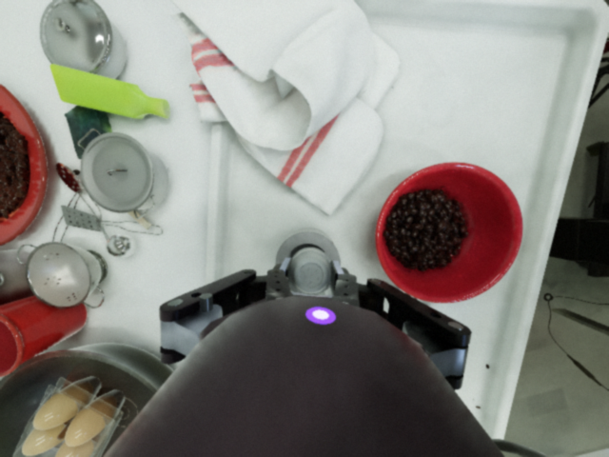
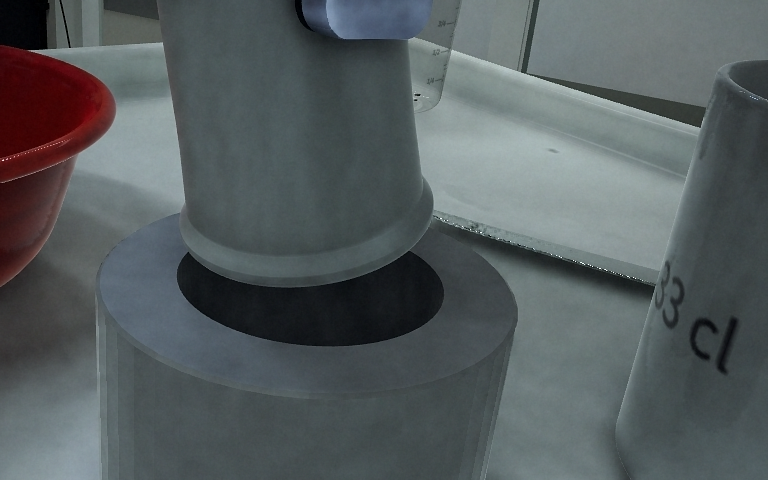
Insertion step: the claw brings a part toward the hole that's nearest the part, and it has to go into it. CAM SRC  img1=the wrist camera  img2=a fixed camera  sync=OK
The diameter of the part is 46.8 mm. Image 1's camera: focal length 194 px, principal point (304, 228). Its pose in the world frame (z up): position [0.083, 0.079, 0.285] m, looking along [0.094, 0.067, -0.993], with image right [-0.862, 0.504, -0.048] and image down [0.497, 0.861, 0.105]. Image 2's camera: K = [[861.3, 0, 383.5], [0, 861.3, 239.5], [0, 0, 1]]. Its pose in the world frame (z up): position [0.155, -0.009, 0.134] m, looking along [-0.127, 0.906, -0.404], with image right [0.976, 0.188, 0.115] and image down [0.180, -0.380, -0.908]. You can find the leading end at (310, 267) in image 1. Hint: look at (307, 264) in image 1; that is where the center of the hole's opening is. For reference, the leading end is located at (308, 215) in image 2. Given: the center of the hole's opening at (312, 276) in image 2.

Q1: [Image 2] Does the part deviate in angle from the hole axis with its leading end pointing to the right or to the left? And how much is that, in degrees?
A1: Right, 10°
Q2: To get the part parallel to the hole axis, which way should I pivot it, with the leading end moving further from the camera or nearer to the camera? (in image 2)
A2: Nearer
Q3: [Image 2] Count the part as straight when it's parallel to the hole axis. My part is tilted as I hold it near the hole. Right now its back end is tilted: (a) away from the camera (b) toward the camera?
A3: b
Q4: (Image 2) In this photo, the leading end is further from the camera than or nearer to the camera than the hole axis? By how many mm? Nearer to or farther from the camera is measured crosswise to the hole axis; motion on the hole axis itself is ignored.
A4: Further, 3.0 mm
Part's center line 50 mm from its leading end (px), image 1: (310, 272)
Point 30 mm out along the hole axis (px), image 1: (306, 272)
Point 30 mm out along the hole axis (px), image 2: (326, 123)
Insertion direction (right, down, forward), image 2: [-0.11, 0.91, 0.40]
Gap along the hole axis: 11.1 mm
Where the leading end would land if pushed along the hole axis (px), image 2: (303, 268)
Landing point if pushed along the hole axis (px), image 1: (310, 265)
